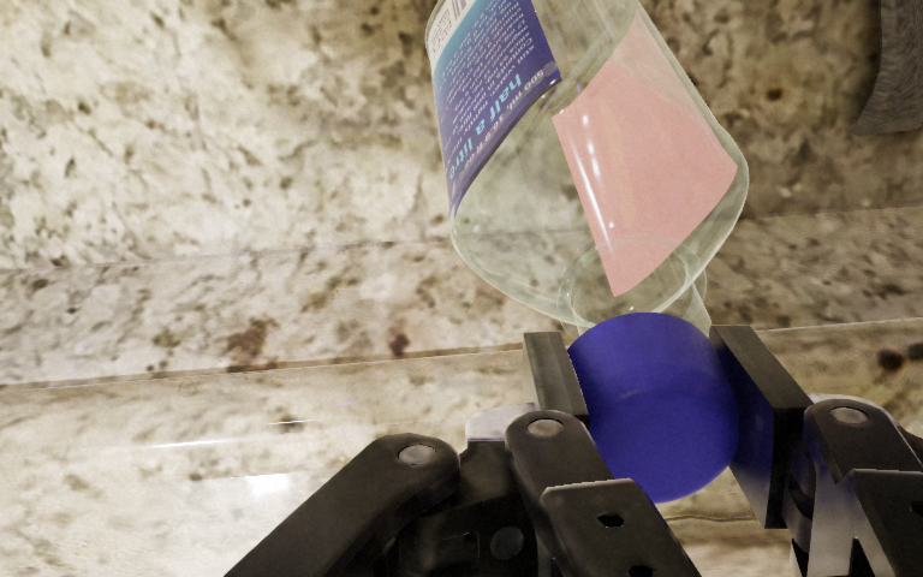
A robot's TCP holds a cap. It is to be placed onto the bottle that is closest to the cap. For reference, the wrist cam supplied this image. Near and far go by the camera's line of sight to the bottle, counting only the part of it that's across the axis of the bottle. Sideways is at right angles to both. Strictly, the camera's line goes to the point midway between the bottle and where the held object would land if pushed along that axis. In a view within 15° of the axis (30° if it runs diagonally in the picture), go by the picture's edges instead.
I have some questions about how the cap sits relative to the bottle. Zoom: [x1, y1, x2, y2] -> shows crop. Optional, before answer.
[500, 230, 790, 520]
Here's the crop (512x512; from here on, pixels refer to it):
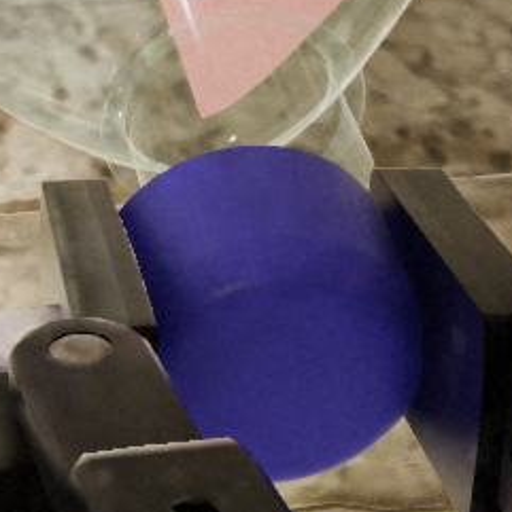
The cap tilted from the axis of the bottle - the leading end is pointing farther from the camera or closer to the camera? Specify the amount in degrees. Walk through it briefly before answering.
If it were straight, the cap would be seen about 47° from end-on
It's seen about 39° from end-on
Its tail end leans 47 - 39 = 8° closer to the camera, so its leading end points farther from the camera
Final answer: farther, 8 deg
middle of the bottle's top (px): (262, 198)
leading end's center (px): (241, 264)
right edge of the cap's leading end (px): (383, 219)
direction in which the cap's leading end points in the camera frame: [-0.02, -0.52, 0.85]
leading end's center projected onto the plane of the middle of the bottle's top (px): (222, 210)
